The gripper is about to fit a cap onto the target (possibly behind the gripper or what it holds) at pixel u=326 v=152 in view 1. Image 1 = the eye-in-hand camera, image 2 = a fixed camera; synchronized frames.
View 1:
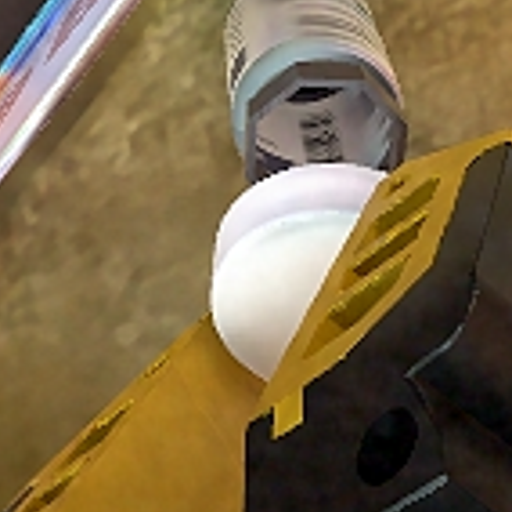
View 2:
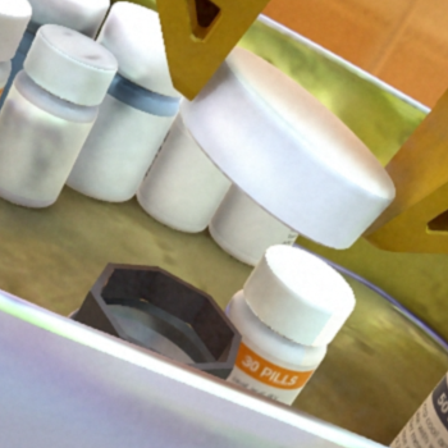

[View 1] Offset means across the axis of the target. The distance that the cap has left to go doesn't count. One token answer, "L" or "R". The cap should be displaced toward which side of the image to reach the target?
R
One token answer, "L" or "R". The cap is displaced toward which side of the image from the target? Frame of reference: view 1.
L
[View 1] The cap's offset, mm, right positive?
-2.2 mm
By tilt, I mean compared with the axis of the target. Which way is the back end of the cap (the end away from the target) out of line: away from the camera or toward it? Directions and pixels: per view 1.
Away from the camera
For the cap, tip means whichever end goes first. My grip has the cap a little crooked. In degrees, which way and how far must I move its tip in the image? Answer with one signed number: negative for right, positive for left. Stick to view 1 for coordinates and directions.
7°
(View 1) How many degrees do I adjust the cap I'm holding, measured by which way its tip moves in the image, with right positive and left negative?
-7°
